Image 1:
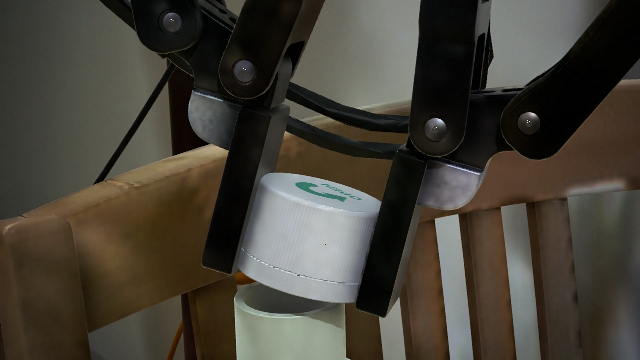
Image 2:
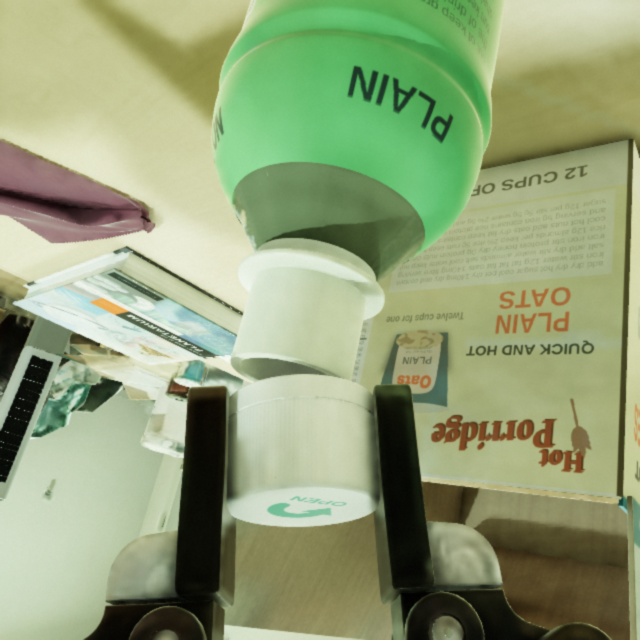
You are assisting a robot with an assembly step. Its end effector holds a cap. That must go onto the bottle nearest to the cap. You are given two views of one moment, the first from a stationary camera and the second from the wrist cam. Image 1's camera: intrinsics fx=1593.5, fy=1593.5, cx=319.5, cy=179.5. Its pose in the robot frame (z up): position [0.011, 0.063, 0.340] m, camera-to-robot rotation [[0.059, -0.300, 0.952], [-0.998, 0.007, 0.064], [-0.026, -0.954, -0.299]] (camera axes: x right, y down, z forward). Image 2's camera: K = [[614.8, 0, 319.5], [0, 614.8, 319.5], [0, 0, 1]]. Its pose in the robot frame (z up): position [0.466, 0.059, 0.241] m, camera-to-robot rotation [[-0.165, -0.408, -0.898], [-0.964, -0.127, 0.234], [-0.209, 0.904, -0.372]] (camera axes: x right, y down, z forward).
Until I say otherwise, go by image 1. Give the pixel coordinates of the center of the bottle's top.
[289, 295]
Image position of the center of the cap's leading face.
[301, 279]
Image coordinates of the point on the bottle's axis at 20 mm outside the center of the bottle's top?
[286, 212]
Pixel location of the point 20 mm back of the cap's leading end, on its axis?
[323, 194]
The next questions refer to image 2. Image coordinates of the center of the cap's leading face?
[301, 407]
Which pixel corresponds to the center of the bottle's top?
[289, 377]
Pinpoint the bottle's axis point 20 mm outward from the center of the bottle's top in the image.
[265, 474]
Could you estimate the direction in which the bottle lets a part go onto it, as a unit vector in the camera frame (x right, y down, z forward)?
[0.21, -0.90, 0.37]
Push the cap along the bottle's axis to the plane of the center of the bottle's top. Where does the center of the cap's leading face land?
[306, 384]
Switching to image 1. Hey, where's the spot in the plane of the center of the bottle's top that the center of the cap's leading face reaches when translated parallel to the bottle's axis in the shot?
[302, 300]
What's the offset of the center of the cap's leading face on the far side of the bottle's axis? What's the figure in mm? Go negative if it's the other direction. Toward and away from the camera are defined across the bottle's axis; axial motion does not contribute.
-3.0
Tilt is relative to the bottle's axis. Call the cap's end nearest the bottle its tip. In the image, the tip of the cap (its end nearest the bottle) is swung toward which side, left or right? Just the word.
left
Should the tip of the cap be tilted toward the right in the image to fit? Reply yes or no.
yes
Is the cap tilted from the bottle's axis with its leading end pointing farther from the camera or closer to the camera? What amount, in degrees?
Closer, 6°
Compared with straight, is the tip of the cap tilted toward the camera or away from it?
The tip is tilted 6° toward the camera.
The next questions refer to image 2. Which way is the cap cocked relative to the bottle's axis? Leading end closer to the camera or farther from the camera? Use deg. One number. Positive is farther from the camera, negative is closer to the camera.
11
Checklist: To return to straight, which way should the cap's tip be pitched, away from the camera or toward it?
The tip should be pitched 11° toward the camera.
